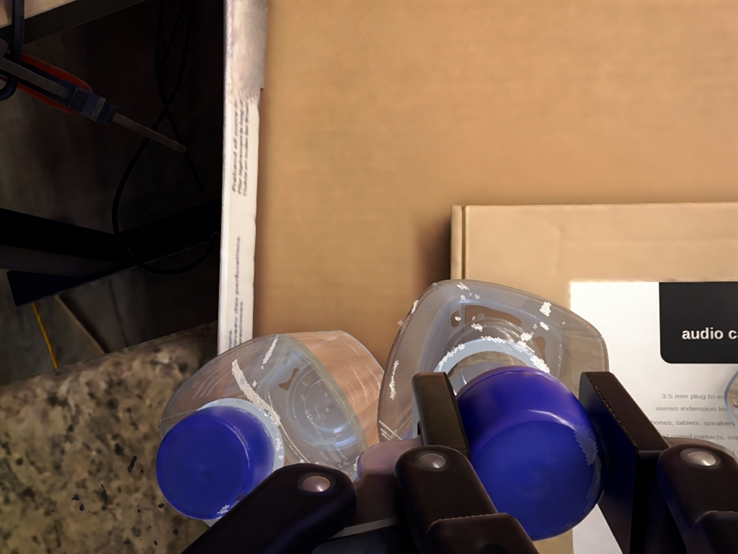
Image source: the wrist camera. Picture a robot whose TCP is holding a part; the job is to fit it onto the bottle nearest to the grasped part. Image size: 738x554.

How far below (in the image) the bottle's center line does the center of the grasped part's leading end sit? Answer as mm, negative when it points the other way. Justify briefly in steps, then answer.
Leading end at (510, 428), bottle at (491, 412)
Gap along the axis ≈ 11.9 mm
Pushed straight on, it lands at (508, 421)
Its miss has a component of 8.9 px down in the image
Scale that way ≈ 4.41 px/mm
Offset = 8.9 / 4.41 = 2.0 mm
Answer: 2.0
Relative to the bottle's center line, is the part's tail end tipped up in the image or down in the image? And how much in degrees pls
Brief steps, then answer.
Leading end at (510, 428)
20 mm back along its center line: (532, 475)
If it were straight, that would be at (513, 442)
The difference has a component of 34.6 px down in the image
At about 5.37 px/mm, that's 34.6 / 5.37 = 6.4 mm
Its tail end leans asin(6.4 / 20) = 19° that way, so its leading end points up in the image
Answer: down, 19°
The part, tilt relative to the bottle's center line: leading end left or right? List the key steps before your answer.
Leading end at (510, 428)
20 mm back along its center line: (532, 475)
If it were straight, that would be at (513, 442)
The difference has a component of 18.8 px right
At about 5.4 px/mm, that's 18.8 / 5.4 = 3.5 mm
Its tail end leans asin(3.5 / 20) = 10° that way, so its leading end points left
Answer: left
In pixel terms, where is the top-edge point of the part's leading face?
(514, 363)
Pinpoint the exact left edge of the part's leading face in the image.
(441, 432)
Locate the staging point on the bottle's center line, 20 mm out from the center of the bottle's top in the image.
(491, 422)
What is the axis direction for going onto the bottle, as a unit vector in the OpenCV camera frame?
[0.15, 0.06, 0.99]
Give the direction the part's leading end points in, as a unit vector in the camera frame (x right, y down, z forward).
[-0.03, -0.26, 0.96]
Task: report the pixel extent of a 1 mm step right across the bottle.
4.4
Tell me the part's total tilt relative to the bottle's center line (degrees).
21°
